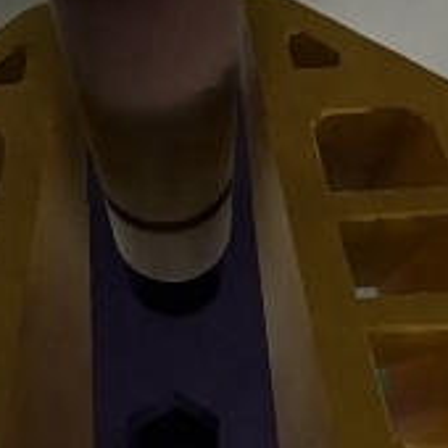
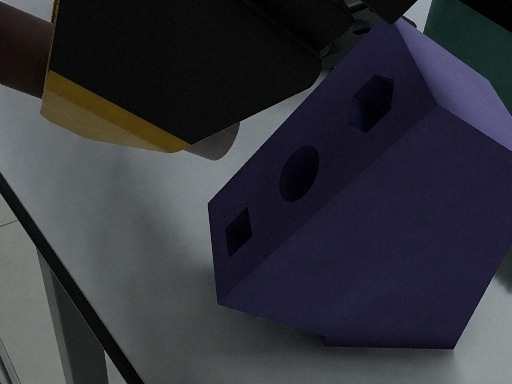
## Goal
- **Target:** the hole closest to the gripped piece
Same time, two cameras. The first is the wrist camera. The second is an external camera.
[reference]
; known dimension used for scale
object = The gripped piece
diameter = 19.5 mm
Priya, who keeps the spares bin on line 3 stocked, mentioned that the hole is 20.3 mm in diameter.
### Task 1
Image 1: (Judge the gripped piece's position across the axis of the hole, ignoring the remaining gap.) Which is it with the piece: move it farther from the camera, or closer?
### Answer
Move it farther from the camera, 2.3 mm.
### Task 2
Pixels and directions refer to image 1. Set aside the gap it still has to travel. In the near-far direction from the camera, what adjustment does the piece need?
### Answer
Move it farther from the camera.
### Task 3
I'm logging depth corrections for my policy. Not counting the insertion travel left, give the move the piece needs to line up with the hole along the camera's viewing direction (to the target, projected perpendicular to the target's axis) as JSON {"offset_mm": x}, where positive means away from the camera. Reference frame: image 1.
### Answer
{"offset_mm": 2.3}
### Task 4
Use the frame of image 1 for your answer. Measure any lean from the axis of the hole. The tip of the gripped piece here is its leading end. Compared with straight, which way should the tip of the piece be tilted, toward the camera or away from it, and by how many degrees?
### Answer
Away from the camera, 4°
